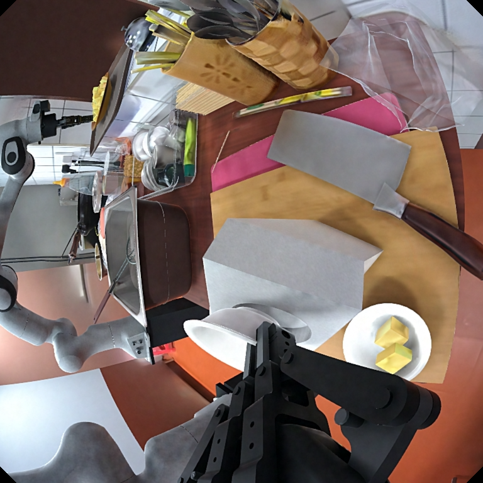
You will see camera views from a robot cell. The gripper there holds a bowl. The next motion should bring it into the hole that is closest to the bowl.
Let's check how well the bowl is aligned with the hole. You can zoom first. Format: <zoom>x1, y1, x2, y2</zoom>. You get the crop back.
<zoom>150, 200, 360, 410</zoom>
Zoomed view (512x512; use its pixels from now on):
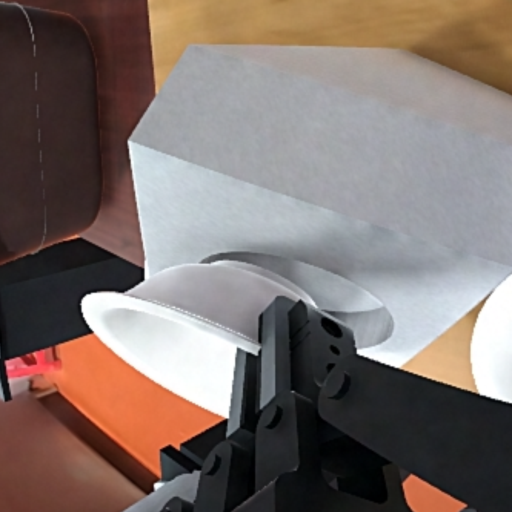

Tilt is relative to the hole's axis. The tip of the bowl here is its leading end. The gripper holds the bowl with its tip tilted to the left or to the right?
The tip is tilted to the right.

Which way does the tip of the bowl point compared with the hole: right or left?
Right

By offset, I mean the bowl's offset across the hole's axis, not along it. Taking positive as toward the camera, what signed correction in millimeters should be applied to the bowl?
-8.4 mm

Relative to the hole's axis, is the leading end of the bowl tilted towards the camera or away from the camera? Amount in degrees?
Away, 1°

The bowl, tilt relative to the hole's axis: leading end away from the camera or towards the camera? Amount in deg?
Away, 1°
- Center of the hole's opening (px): (292,307)
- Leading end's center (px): (260,295)
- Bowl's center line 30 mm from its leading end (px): (222,374)
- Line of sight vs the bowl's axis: 67°
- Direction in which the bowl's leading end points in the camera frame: [0.42, -0.65, 0.63]
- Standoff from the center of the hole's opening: 3.1 mm
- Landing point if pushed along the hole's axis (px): (263,287)
